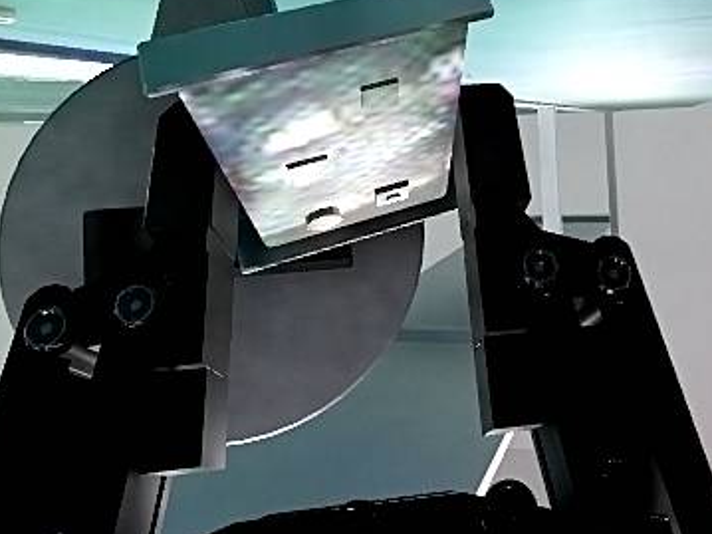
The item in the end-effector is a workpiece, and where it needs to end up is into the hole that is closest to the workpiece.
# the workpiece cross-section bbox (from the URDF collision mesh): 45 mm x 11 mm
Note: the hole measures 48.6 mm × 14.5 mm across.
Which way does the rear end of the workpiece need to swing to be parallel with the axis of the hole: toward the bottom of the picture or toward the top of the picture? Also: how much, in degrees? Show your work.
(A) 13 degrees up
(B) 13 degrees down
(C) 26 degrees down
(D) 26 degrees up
Leading end at (356, 212)
50 mm back along its center line: (333, 83)
If it were straight, that would be at (367, 257)
The difference has a component of 173.0 px toward the top of the picture
At about 7.86 px/mm, that's 173.0 / 7.86 = 22.0 mm
Its rear end leans asin(22.0 / 50) = 26° that way, so its leading end points toward the bottom of the picture
Final answer: C
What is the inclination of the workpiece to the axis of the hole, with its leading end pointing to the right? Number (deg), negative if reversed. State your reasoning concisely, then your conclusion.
Leading end at (356, 212)
50 mm back along its center line: (333, 83)
If it were straight, that would be at (367, 257)
The difference has a component of 35.0 px to the left
At about 7.97 px/mm, that's 35.0 / 7.97 = 4.4 mm
Its rear end leans asin(4.4 / 50) = 5° that way, so its leading end points to the right
Final answer: +5
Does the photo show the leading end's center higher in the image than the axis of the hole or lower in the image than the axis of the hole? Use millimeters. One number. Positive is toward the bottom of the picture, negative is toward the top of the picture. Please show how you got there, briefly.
Leading end at (356, 212), hole at (222, 239)
Gap along the axis ≈ 4.0 mm
Pushed straight in, it lands at (356, 210)
Its miss has a component of 25.9 px toward the top of the picture
Scale that way ≈ 5.18 px/mm
Offset = 25.9 / 5.18 = 5.0 mm
Final answer: -5.0
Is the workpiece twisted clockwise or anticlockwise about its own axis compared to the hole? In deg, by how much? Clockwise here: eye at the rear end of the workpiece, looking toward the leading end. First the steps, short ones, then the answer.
Across its leading end, its midline runs from (237, 247) to (466, 180)
Matched to the hole, that would run from (235, 222) to (472, 203)
So it's rolled about 13° anticlockwise
Final answer: 13 degrees anticlockwise
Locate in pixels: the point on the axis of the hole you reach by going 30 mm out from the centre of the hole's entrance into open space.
(190, 269)
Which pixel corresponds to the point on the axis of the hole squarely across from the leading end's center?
(219, 243)
